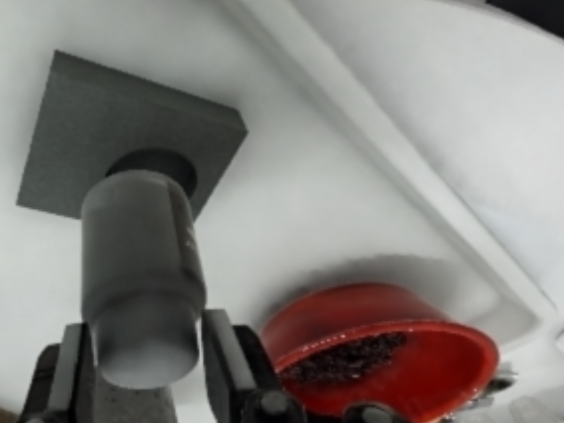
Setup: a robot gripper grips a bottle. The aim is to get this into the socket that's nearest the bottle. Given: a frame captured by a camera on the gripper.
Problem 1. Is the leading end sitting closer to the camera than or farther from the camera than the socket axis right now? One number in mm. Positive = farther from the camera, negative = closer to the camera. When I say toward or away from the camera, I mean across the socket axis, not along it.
-10.8

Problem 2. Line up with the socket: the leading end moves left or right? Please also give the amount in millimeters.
right, 7.9 mm

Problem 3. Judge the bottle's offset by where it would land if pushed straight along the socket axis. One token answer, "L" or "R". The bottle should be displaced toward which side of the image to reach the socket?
R

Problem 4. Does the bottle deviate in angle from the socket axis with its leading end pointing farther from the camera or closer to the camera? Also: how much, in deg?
0°

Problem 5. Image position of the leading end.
(134, 207)

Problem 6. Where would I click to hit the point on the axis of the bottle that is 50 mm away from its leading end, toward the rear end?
(144, 306)

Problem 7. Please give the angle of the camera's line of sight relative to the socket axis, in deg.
39°

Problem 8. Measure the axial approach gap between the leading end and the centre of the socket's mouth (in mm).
27.8 mm

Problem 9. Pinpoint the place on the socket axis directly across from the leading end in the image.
(155, 224)

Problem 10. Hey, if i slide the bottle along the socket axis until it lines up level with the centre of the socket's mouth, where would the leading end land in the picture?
(131, 168)
